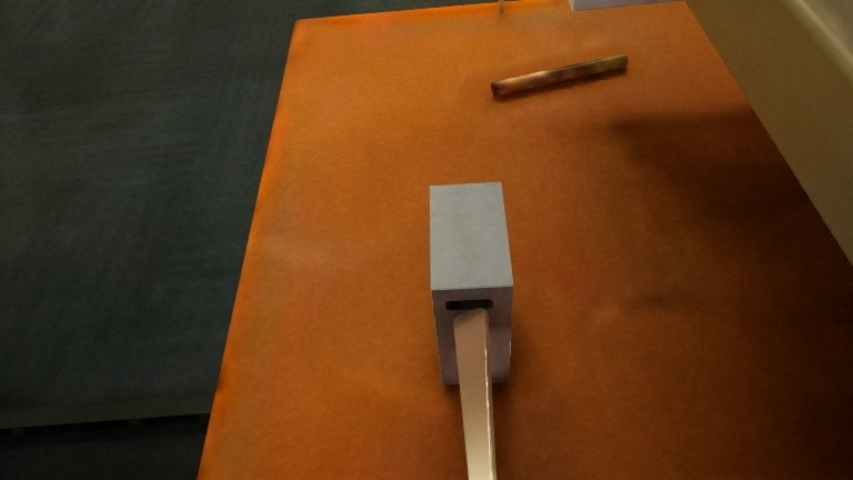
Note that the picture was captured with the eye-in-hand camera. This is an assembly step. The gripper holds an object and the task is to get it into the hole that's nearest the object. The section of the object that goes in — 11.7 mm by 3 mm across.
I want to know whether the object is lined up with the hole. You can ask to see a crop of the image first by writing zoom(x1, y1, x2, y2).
zoom(400, 270, 550, 420)
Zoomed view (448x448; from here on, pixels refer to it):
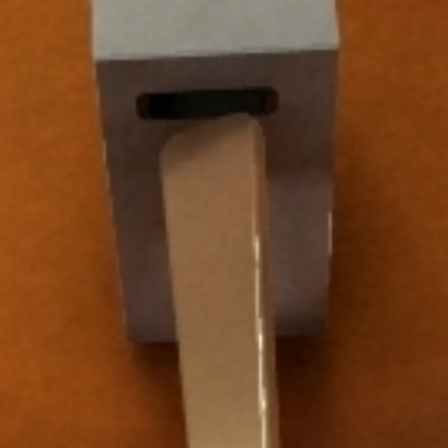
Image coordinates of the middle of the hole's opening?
[207, 104]
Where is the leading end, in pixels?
[210, 129]
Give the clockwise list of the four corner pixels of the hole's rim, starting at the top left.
[147, 95], [266, 89], [266, 112], [149, 118]
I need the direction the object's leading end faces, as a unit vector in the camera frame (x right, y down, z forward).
[0.00, -0.60, 0.80]
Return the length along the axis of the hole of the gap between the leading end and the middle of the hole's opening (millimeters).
3.2 mm
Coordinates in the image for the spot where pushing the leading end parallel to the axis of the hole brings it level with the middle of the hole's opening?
[208, 105]
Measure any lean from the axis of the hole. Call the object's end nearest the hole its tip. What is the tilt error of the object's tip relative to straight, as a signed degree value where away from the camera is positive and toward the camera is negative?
+12°
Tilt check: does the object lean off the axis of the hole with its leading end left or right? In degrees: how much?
Left, 1°
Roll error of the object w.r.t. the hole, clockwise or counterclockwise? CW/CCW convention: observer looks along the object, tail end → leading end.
Counterclockwise
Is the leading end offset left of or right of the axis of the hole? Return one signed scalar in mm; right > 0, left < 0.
0.2
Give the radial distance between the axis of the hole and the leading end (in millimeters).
0.3 mm
